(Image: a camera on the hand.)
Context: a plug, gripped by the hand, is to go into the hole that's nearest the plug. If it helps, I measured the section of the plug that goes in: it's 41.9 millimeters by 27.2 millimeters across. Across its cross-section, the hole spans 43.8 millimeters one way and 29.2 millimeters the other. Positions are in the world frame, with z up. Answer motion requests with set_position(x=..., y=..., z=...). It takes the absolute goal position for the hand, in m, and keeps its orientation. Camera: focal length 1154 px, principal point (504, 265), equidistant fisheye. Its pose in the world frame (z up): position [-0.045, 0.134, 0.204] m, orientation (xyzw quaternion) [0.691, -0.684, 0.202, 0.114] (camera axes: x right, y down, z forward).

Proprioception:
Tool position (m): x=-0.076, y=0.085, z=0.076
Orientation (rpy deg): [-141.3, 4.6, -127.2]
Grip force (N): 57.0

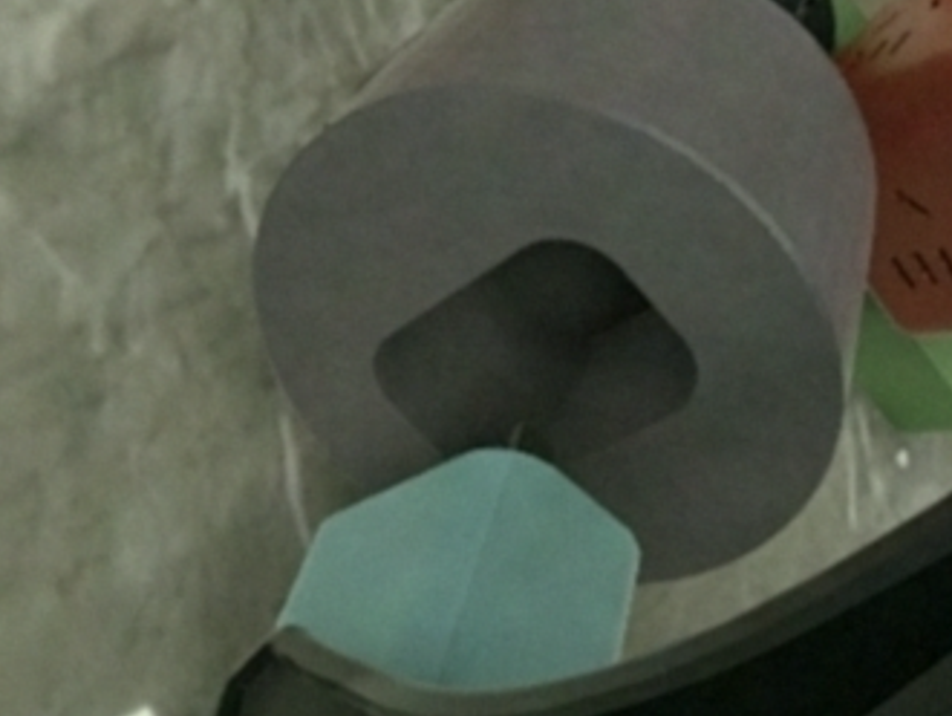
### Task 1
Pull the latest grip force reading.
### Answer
57.0 N

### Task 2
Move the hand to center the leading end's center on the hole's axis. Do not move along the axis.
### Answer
set_position(x=-0.068, y=0.087, z=0.084)
